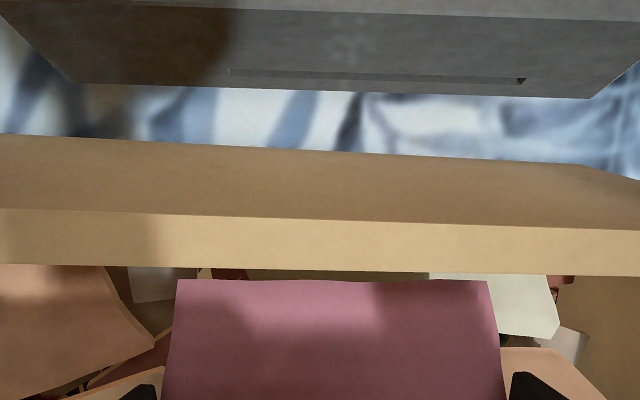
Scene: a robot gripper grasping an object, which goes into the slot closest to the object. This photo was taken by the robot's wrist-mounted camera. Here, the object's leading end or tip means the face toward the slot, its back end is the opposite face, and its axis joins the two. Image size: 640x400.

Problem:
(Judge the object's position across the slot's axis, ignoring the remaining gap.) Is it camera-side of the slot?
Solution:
No.
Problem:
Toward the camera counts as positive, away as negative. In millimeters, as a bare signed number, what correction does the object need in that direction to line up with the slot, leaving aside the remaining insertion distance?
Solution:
2
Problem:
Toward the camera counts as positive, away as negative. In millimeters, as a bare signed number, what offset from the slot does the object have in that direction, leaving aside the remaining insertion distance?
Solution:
-2
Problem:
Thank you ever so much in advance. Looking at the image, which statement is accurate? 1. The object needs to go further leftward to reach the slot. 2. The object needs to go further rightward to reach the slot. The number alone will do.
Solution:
2
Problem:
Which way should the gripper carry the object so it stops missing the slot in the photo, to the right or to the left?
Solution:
It should carry it to the right.
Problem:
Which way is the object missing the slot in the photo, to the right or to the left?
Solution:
It's missing it to the left.
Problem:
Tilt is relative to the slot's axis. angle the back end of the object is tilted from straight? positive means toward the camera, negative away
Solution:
+14°
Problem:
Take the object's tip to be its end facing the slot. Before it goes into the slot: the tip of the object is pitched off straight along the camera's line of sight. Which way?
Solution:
Away from the lens
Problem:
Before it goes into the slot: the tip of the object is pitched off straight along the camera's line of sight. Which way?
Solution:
Away from the lens
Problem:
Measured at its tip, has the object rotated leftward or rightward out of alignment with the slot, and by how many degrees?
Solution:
Leftward, 2°
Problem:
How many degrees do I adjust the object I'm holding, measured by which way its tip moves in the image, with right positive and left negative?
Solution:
2°
